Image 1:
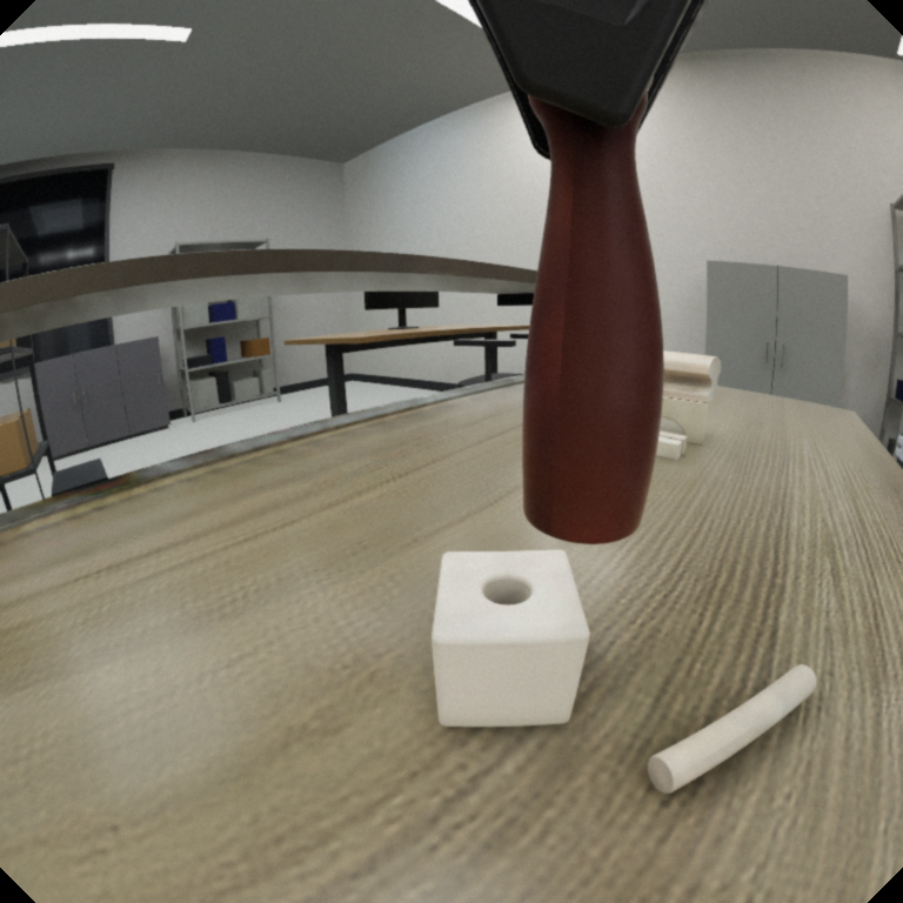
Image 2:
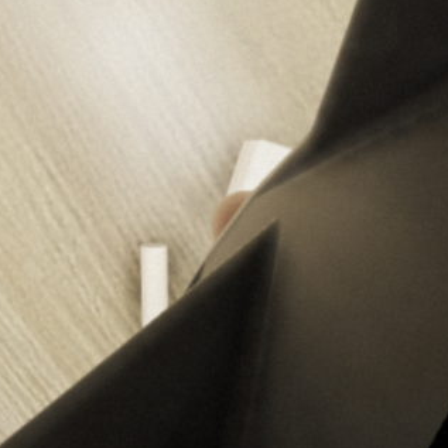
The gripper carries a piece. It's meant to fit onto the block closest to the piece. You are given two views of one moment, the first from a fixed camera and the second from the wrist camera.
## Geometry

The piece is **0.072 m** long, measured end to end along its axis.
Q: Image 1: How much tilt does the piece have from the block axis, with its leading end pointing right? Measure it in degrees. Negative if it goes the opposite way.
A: -1

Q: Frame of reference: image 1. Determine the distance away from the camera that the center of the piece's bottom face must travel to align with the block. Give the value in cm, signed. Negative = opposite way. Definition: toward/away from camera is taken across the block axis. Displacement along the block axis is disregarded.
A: 1.41

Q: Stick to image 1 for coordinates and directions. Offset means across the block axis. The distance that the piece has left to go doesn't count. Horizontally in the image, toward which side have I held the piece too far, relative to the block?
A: The right.

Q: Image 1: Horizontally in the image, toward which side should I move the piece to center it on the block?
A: The left.
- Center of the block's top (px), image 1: (508, 587)
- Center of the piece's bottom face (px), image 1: (582, 516)
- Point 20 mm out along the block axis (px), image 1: (511, 498)
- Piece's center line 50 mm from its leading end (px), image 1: (594, 154)
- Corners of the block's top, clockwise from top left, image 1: (442, 549), (565, 547), (594, 633), (429, 638)
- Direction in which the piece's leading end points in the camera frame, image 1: [0.01, 0.95, 0.32]
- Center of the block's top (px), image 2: (291, 200)
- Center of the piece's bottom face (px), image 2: (245, 224)
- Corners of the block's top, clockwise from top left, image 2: (259, 137), (351, 169), (321, 260), (228, 232)
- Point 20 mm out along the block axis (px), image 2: (309, 207)
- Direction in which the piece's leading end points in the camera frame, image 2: [-0.14, -0.14, 0.98]
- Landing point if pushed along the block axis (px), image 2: (232, 213)
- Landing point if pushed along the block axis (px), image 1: (565, 638)
